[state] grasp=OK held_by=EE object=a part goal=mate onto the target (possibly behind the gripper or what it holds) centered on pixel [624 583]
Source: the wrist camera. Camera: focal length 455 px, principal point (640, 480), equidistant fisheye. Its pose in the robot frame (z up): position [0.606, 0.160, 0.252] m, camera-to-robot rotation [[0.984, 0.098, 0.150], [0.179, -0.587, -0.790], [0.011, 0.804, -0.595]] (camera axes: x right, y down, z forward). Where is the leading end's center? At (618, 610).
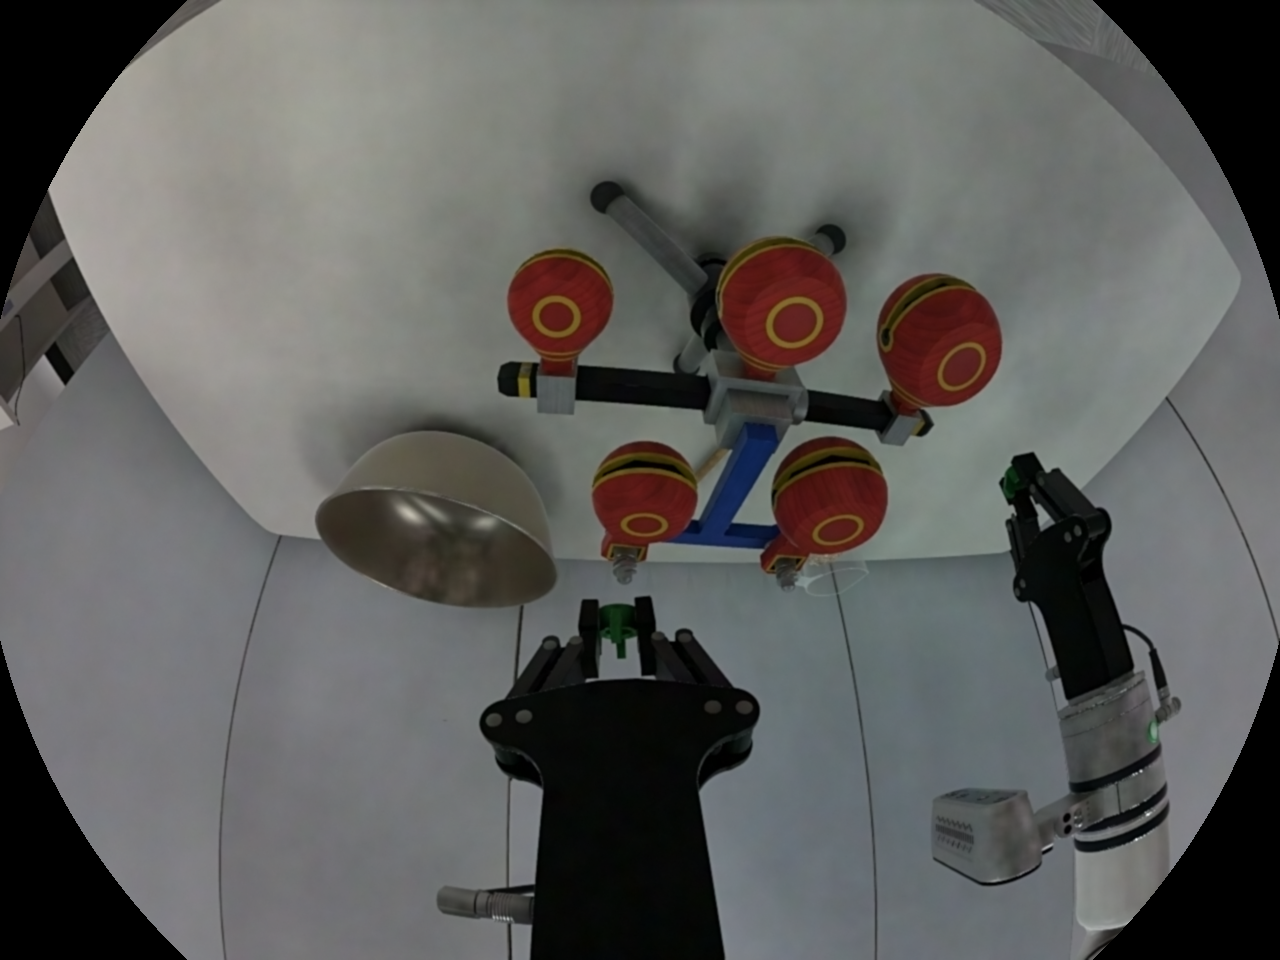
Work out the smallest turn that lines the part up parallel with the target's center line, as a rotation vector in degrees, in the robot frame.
[1, -2, 0]
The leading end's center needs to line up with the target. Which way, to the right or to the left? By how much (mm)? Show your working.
Leading end at (618, 610), target at (624, 583)
Gap along the axis ≈ 13.1 mm
Pushed straight on, it lands at (618, 582)
Its miss has a component of 6.2 px to the left
Scale that way ≈ 2.23 px/mm
Offset = 6.2 / 2.23 = 2.8 mm
So: 2.8 mm right
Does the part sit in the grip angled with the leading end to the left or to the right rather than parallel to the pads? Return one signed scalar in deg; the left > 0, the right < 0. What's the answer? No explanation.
-1
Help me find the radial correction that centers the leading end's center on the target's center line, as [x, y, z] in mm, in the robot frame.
[2.8, 0.4, 0.0]
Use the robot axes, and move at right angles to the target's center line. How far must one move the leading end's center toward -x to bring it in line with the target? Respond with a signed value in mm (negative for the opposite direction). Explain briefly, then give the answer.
Move to the right ≈ 2.8 mm, along [0.99, 0.14, 0.00]
Move further from the camera ≈ 0.0 mm, along [0.14, -0.99, 0.00]
x: 2.8 × 0.99 + 0.0 × 0.14 = 2.8 mm
So: -2.8
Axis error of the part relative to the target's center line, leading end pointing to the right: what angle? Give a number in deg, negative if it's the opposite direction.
-2
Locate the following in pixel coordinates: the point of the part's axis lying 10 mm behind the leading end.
(618, 631)
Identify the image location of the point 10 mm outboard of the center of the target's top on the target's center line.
(624, 603)
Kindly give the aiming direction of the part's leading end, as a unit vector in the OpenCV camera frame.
[-0.04, -0.80, 0.60]
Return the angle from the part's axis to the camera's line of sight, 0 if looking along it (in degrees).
69
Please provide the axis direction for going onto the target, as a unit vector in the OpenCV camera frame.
[-0.01, -0.80, 0.59]
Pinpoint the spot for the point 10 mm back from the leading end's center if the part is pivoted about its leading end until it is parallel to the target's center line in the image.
(617, 631)
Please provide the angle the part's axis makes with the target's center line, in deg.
2
